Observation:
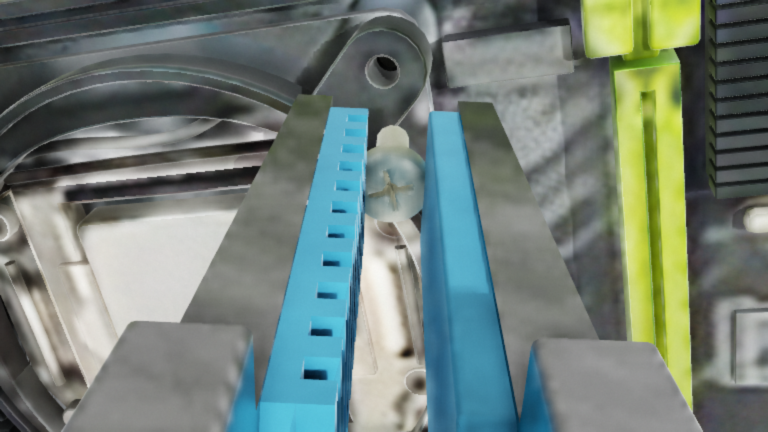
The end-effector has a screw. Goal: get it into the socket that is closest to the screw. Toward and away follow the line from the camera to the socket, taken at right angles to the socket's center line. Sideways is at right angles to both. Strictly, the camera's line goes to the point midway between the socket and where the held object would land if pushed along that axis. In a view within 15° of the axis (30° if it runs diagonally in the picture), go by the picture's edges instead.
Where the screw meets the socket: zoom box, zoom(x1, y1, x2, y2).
zoom(290, 0, 530, 240)
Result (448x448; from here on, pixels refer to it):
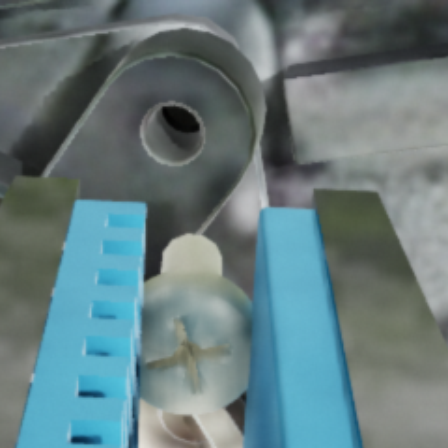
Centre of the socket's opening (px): (173, 133)
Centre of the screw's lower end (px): (191, 260)
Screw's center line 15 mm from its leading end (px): (188, 355)
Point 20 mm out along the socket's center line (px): (120, 230)
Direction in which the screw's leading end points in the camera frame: [0.02, -0.44, 0.90]
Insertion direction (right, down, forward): [0.16, -0.45, 0.88]
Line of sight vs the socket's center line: 19 degrees
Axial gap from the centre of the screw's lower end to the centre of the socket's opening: 12.2 mm
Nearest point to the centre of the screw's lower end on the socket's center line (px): (143, 188)
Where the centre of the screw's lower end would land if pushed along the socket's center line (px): (216, 199)
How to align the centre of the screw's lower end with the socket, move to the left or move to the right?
Left
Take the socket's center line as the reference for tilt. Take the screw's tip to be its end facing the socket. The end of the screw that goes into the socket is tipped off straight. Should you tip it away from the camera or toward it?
toward
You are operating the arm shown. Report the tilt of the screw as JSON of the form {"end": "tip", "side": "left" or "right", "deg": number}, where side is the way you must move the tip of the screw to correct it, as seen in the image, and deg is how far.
{"end": "tip", "side": "right", "deg": 7}
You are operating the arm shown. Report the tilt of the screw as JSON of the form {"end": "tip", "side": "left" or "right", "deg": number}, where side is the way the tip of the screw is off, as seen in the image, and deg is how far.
{"end": "tip", "side": "left", "deg": 7}
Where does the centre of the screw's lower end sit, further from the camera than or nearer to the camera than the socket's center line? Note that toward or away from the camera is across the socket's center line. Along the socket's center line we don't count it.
Further
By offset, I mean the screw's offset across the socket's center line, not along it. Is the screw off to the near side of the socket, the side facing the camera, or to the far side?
far
